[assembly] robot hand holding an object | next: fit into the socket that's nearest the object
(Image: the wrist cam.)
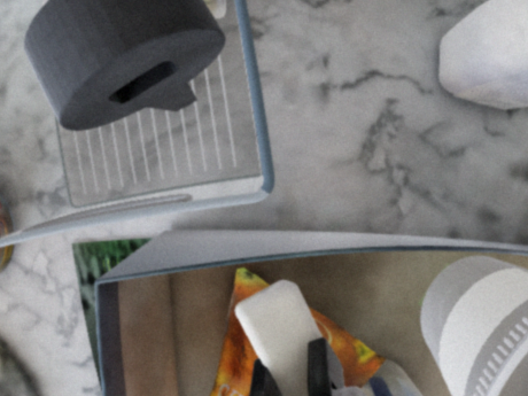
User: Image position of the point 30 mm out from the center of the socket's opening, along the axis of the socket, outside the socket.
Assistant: [175, 140]
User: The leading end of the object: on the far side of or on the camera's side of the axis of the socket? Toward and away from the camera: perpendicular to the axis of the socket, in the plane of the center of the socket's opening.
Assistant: Camera's side
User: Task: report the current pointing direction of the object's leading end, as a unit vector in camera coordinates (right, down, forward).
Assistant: [-0.45, -0.87, -0.20]
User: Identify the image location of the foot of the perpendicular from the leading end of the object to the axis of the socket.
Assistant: [253, 283]
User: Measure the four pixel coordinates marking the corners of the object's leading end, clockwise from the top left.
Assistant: [232, 303], [283, 276], [293, 280], [237, 310]
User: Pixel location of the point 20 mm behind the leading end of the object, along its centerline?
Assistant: [283, 334]
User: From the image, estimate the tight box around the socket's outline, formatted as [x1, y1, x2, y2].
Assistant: [104, 58, 180, 104]
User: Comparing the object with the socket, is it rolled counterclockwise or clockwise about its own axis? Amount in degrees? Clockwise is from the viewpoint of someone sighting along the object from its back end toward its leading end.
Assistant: 17° clockwise
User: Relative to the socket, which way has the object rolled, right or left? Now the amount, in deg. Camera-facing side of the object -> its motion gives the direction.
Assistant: 17° right
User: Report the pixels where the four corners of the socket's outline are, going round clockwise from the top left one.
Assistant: [104, 98], [168, 58], [180, 69], [123, 104]
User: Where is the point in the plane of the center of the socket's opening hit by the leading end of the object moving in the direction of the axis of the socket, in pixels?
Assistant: [139, 68]
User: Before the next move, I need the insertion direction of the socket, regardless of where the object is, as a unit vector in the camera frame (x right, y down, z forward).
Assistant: [-0.46, -0.84, -0.27]
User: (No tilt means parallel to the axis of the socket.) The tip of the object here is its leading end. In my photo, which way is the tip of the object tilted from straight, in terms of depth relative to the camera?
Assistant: Away from the camera
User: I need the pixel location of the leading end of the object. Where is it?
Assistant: [261, 292]
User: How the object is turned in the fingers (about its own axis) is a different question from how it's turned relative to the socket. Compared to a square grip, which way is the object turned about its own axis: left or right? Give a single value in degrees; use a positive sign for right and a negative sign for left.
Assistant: 28
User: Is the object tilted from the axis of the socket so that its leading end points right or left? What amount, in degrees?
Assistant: 1° right
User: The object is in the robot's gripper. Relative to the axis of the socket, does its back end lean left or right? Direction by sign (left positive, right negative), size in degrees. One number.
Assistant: 1
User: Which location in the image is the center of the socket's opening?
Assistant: [144, 82]
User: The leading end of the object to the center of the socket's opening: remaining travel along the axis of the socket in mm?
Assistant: 101.3 mm
